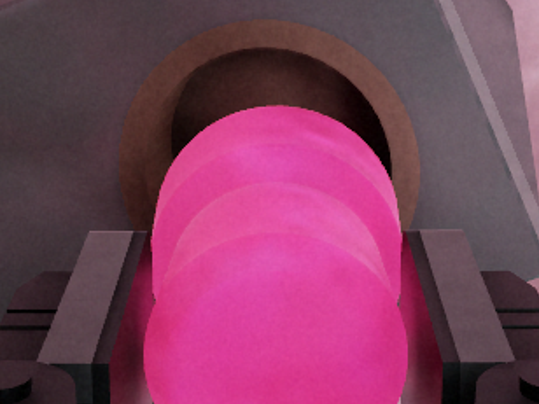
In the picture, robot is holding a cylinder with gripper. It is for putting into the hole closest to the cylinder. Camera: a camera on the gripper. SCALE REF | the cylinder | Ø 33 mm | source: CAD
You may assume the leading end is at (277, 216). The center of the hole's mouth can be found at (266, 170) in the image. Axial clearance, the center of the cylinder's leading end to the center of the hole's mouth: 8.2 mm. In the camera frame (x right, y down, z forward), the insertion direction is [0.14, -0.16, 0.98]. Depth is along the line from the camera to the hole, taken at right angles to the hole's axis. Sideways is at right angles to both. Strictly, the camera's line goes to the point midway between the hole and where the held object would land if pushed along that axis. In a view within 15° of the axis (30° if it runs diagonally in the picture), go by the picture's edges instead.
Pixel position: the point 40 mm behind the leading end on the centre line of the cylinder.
(275, 343)
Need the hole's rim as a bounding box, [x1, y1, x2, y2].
[145, 47, 391, 290]
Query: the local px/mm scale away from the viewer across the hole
6.7
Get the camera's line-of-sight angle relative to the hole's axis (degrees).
16°
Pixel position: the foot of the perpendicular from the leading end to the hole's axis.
(258, 184)
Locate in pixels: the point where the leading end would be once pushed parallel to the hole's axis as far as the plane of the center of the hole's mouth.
(285, 201)
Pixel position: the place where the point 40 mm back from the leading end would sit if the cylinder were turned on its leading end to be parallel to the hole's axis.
(226, 314)
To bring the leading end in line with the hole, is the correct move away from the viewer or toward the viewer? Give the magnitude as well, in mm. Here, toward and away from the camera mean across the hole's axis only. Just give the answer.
toward, 3 mm
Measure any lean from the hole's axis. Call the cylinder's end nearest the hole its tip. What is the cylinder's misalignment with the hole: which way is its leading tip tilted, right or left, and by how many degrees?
Left, 9 degrees
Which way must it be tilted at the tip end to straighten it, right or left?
right
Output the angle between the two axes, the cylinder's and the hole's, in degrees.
9°
